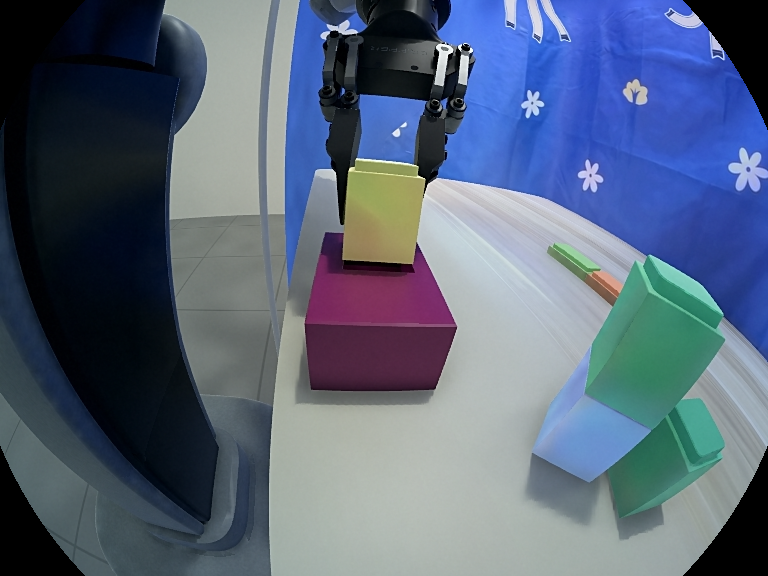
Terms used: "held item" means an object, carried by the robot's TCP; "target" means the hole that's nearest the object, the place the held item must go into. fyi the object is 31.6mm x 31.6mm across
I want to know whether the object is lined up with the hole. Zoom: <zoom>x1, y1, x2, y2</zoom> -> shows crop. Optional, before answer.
<zoom>340, 110, 520, 290</zoom>
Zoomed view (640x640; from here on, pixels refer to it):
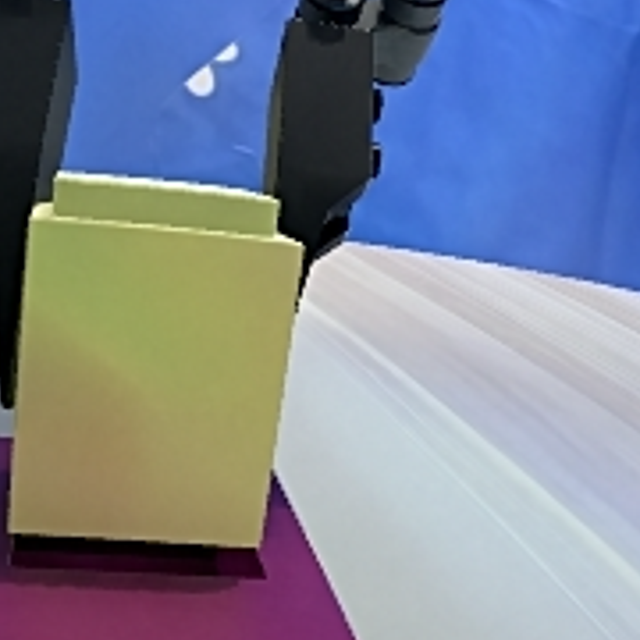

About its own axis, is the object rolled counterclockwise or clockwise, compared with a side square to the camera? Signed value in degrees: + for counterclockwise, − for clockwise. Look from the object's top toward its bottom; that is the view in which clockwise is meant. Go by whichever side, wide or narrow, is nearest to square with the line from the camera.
6

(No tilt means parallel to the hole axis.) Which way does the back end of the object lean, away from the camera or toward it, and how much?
Away from the camera, 5 degrees.

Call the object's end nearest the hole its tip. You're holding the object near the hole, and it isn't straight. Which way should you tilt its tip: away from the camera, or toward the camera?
away

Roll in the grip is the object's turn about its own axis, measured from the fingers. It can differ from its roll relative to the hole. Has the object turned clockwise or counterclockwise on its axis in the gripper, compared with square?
Counterclockwise

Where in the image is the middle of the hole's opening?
[130, 516]

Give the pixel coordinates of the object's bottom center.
[127, 497]

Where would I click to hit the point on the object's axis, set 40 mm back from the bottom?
[157, 205]

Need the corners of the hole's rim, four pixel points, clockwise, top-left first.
[16, 464], [227, 476], [267, 579], [9, 566]

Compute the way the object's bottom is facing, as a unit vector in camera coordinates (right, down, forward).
[-0.10, 0.89, 0.45]

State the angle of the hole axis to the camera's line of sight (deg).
65°

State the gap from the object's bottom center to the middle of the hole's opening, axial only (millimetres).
3 mm

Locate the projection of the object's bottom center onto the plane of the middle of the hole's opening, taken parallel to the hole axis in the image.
[125, 515]
